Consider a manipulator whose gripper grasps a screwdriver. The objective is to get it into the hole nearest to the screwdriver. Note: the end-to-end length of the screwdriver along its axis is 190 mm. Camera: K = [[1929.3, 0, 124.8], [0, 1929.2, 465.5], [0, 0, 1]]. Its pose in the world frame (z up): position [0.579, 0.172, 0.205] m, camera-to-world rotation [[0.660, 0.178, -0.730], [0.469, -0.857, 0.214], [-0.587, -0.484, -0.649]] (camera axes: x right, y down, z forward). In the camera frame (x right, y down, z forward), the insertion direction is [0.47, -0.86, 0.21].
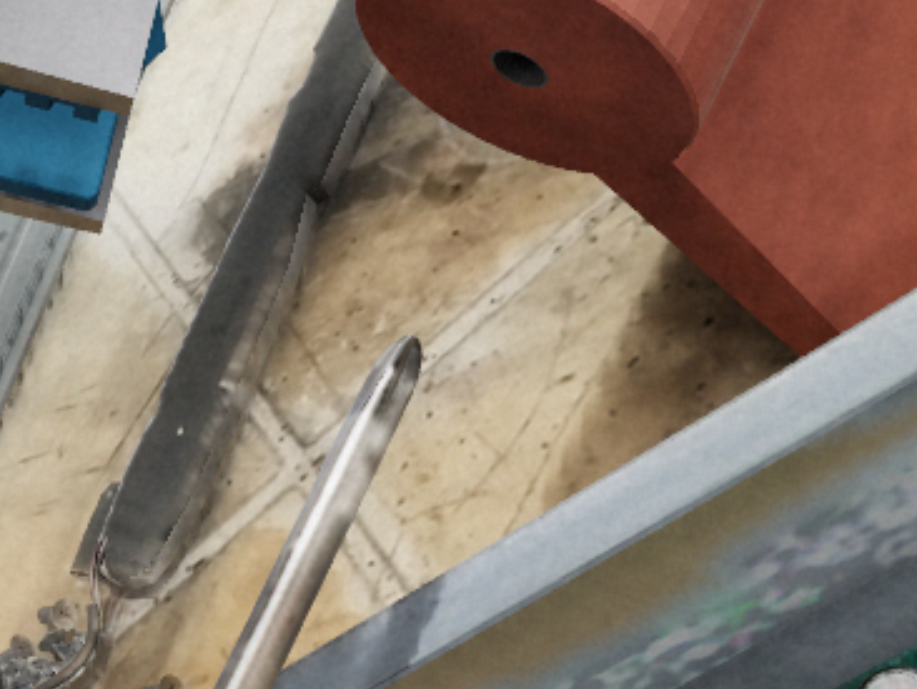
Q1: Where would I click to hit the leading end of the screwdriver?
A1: (413, 335)

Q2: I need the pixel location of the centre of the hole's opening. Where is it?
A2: (519, 68)

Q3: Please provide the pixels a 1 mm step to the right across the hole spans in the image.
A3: 9.2

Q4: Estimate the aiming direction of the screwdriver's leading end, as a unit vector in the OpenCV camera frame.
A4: [0.45, -0.85, 0.27]

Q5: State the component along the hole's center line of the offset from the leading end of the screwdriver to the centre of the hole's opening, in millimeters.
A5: 33.0 mm

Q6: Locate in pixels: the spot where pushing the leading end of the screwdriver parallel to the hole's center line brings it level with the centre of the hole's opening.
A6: (546, 80)

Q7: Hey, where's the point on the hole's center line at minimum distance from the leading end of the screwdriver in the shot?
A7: (386, 322)

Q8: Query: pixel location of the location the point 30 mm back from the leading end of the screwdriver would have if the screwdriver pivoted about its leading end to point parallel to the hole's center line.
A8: (285, 583)

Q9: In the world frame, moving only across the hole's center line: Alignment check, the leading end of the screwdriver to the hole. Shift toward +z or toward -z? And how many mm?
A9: +z, 2.1 mm

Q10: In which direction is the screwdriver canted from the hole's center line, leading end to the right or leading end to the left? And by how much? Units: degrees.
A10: Left, 1.3°

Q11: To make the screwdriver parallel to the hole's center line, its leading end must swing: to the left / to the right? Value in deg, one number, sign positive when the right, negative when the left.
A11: +1.3

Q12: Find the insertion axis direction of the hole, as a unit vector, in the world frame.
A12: [0.00, 1.00, 0.00]

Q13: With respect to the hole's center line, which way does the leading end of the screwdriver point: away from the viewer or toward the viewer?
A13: Away

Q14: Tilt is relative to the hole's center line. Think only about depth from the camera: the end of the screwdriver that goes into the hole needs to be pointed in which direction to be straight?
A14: Toward the camera

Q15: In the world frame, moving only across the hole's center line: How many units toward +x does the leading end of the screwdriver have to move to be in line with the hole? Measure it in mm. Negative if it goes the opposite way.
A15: -2.4

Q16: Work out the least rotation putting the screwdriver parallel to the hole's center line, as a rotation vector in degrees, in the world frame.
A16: [1, 0, -3]

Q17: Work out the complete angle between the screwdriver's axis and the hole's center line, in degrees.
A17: 3.3°
